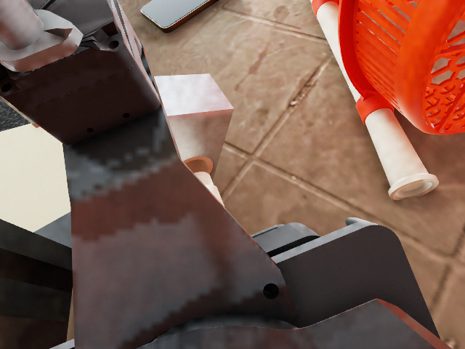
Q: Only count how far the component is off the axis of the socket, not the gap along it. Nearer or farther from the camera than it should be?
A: nearer

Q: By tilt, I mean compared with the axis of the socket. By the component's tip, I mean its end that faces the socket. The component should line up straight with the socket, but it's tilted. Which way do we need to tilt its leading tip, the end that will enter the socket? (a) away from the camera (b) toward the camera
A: a

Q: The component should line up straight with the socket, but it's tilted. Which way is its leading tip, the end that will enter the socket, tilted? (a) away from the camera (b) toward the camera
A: b

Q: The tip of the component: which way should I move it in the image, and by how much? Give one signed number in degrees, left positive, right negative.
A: 6.7°

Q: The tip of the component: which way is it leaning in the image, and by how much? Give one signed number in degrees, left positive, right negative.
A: -6.7°
